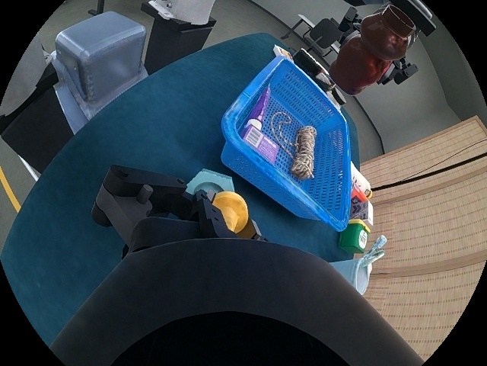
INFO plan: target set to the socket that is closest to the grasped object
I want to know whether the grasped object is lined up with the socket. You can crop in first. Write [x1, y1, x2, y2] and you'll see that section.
[160, 140, 300, 280]
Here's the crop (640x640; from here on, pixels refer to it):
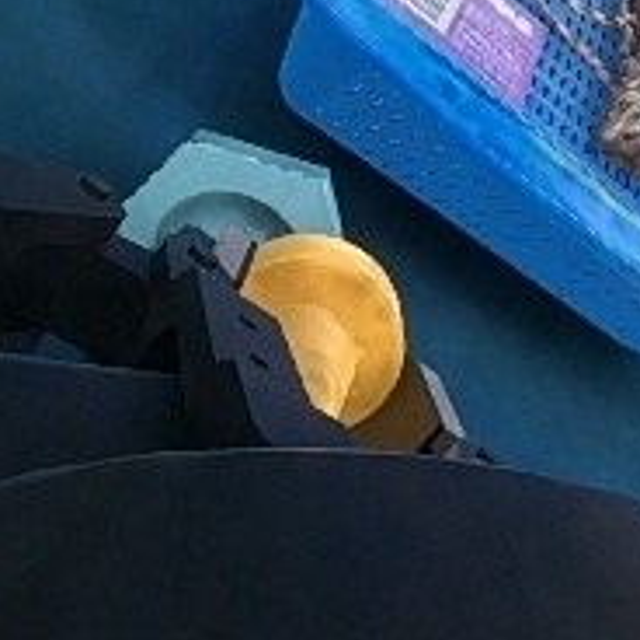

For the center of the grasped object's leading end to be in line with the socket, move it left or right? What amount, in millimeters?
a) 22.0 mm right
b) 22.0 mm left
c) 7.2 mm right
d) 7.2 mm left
b
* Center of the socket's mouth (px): x=224, y=272
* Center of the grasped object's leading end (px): x=309, y=319
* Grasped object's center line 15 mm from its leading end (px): x=305, y=346
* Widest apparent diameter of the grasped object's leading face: 180 px
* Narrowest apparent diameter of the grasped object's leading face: 167 px
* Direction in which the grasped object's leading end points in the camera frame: [-0.03, -0.21, 0.98]
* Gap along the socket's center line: 29.1 mm
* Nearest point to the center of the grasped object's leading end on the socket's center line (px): x=202, y=316
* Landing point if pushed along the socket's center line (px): x=316, y=275
